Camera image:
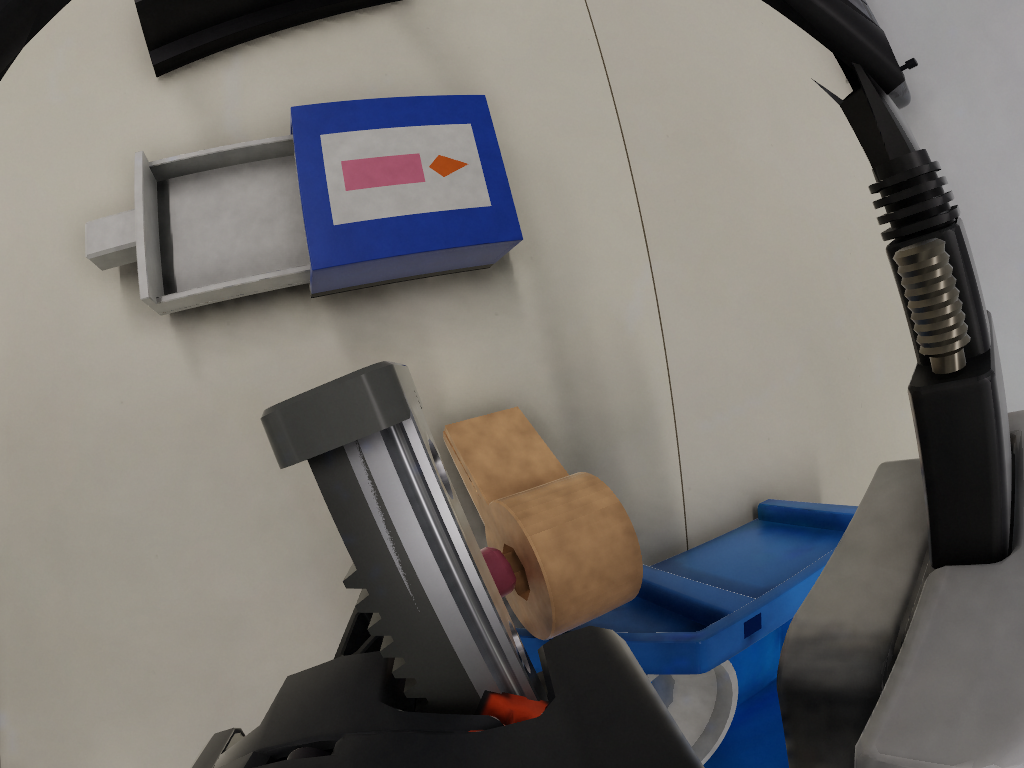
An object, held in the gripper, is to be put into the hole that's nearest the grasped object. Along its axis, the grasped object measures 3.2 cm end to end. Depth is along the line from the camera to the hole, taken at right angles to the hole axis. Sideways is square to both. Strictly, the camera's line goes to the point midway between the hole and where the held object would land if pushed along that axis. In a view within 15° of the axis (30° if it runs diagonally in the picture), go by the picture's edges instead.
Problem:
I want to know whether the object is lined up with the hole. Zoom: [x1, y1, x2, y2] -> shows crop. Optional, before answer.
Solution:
[440, 490, 560, 610]
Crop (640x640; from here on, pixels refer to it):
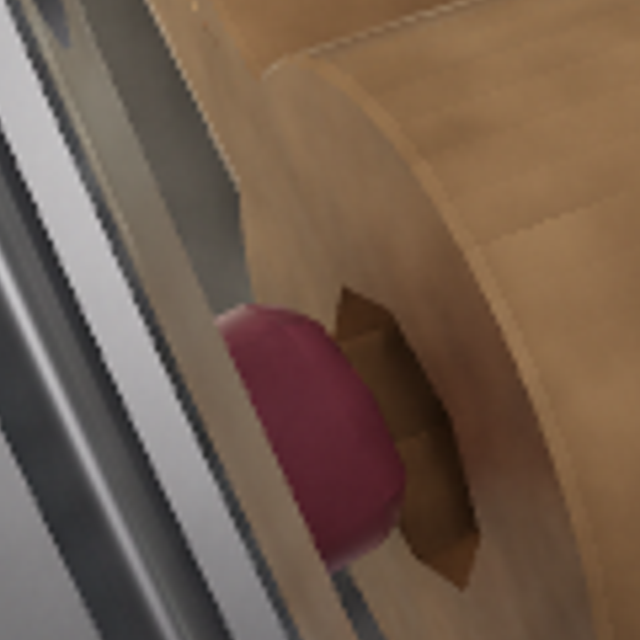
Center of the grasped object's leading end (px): (343, 407)
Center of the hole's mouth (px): (402, 438)
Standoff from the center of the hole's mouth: 0.3 cm
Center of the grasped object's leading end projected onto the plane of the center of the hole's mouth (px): (392, 389)
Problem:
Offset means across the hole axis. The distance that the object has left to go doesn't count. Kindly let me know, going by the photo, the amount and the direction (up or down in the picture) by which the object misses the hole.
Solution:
Up, 3 mm
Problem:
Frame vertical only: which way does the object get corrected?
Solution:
Toward the bottom
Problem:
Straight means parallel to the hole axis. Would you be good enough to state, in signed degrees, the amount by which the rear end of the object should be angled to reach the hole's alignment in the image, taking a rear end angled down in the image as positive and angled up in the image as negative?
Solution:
-9°
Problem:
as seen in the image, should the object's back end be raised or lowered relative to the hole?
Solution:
it should be raised.
